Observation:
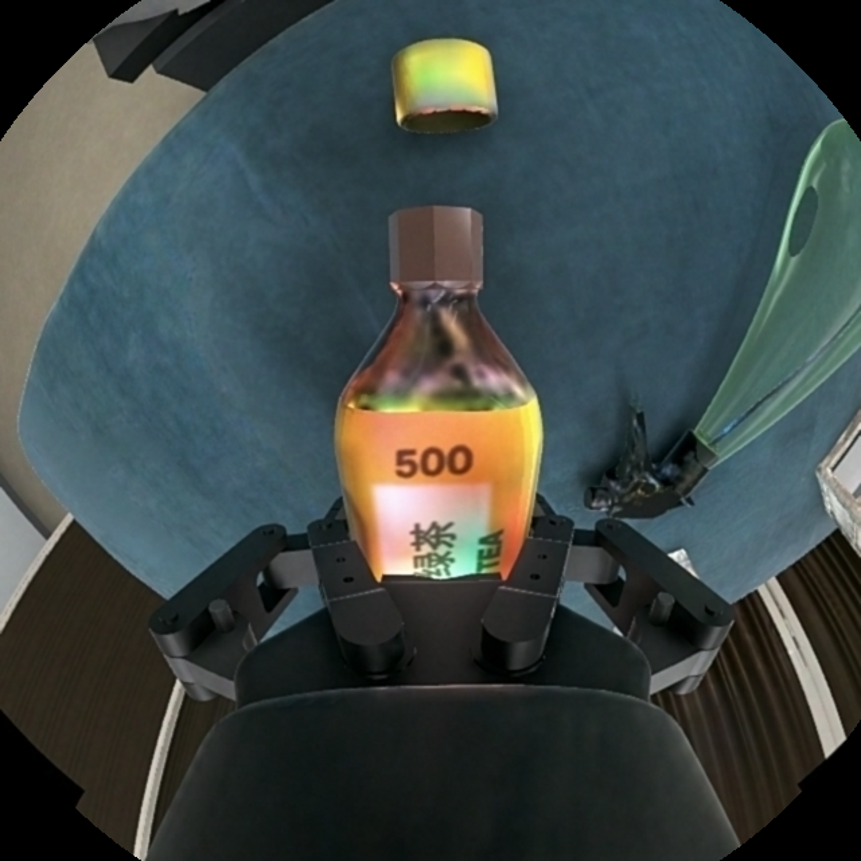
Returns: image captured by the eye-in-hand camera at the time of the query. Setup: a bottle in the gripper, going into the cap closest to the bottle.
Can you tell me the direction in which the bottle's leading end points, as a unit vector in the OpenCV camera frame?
[-0.02, -0.91, -0.41]
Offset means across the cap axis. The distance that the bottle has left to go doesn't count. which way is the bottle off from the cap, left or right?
left
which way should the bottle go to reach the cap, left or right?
right
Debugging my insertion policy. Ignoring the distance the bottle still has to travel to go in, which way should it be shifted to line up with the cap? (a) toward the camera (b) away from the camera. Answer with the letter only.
b
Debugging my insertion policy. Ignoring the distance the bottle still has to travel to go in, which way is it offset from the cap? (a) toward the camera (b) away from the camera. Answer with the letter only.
a
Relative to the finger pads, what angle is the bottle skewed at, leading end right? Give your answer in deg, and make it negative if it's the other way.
0
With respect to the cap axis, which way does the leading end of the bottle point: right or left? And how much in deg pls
3° right
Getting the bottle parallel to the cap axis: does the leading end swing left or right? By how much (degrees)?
3° left
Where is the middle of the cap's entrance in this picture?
[448, 122]
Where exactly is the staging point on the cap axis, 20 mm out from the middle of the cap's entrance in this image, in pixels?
[453, 175]
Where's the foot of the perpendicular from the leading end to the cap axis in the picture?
[456, 214]
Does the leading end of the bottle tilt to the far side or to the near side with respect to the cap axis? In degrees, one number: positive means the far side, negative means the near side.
+9
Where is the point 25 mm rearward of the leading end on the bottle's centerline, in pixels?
[436, 295]
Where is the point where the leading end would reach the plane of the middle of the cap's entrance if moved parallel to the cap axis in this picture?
[424, 110]
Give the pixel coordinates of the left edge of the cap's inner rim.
[404, 126]
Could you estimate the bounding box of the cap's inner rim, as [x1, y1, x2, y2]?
[404, 109, 492, 132]
